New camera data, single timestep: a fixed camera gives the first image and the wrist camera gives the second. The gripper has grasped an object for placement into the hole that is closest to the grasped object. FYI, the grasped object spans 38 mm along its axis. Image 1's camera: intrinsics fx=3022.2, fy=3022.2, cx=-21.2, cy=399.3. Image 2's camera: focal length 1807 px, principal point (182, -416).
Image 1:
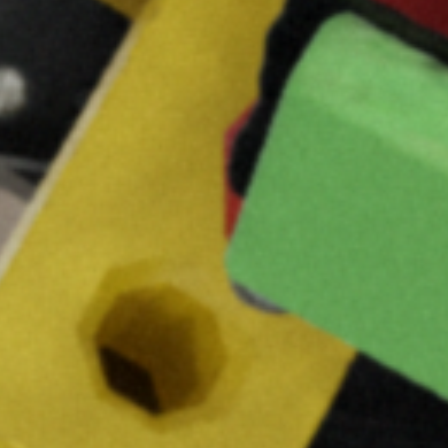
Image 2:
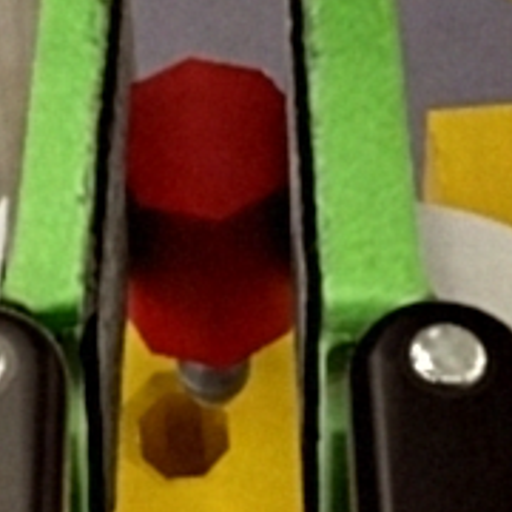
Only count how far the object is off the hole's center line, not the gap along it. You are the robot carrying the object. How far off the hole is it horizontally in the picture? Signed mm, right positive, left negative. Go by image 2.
+3.4 mm
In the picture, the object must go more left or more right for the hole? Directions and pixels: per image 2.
More left
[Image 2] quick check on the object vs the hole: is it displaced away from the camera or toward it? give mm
toward the camera, 2.3 mm
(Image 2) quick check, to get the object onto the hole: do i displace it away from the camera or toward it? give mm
away from the camera, 2.3 mm
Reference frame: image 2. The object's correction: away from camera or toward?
Away from the camera.
